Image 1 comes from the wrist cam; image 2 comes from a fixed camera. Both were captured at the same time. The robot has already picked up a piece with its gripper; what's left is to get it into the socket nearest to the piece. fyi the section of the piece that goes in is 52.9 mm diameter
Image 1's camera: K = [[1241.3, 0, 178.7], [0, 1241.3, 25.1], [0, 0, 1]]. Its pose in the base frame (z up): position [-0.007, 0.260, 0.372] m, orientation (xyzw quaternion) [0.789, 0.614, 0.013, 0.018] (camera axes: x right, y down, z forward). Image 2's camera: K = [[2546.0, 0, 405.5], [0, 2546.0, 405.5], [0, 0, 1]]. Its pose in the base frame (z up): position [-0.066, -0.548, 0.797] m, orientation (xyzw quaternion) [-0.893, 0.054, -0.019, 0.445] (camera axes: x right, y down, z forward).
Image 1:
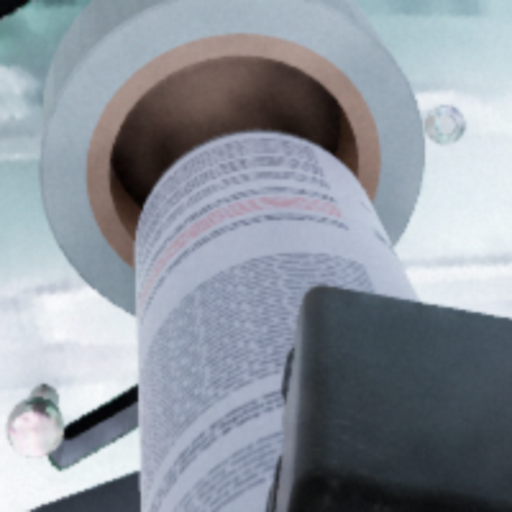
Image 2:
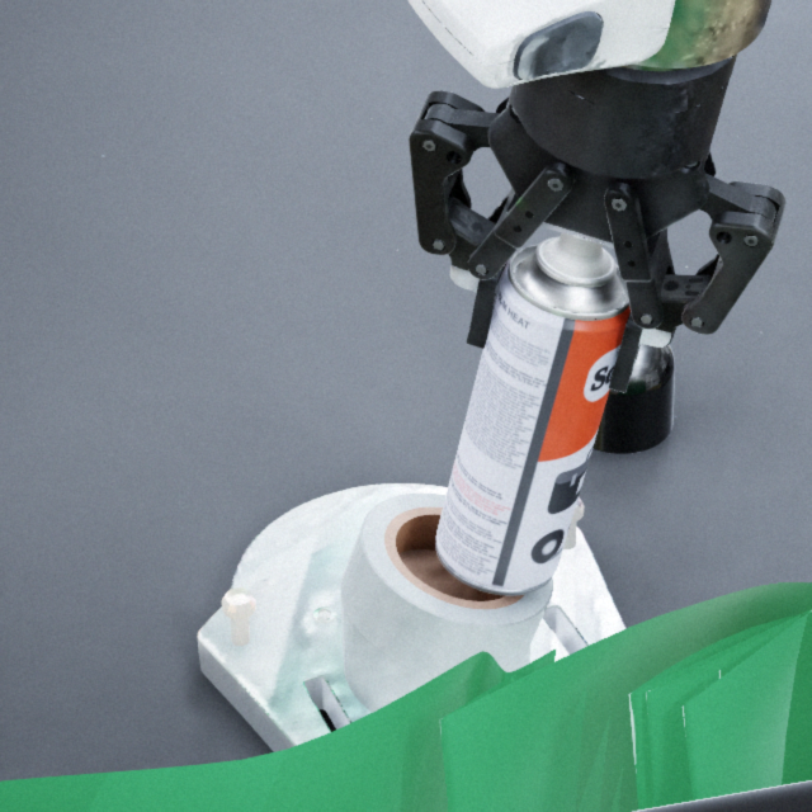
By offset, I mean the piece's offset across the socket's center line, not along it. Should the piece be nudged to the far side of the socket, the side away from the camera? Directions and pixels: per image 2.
No
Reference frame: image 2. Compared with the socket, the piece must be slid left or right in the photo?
Left
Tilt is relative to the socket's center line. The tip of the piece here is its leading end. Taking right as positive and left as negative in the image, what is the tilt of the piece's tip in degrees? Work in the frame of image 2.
6°
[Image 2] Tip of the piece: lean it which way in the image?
Left
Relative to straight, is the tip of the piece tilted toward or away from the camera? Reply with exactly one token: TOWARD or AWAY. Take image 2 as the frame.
AWAY
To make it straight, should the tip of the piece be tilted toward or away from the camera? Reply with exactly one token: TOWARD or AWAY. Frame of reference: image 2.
TOWARD
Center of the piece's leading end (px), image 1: (254, 239)
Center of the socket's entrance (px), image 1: (234, 172)
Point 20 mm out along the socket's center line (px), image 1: (246, 216)
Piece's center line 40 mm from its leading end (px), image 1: (276, 326)
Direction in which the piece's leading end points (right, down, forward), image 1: [-0.04, -0.24, 0.97]
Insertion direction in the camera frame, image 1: [-0.08, -0.35, 0.93]
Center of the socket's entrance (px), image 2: (458, 557)
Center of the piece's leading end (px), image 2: (495, 555)
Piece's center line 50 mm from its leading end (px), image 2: (520, 463)
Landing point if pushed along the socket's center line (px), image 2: (492, 562)
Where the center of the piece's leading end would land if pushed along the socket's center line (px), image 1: (252, 231)
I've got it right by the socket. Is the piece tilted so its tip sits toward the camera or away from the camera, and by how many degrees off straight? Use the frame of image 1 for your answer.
Tip away from the camera, 7°
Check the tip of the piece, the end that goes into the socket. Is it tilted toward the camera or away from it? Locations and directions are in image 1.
Away from it
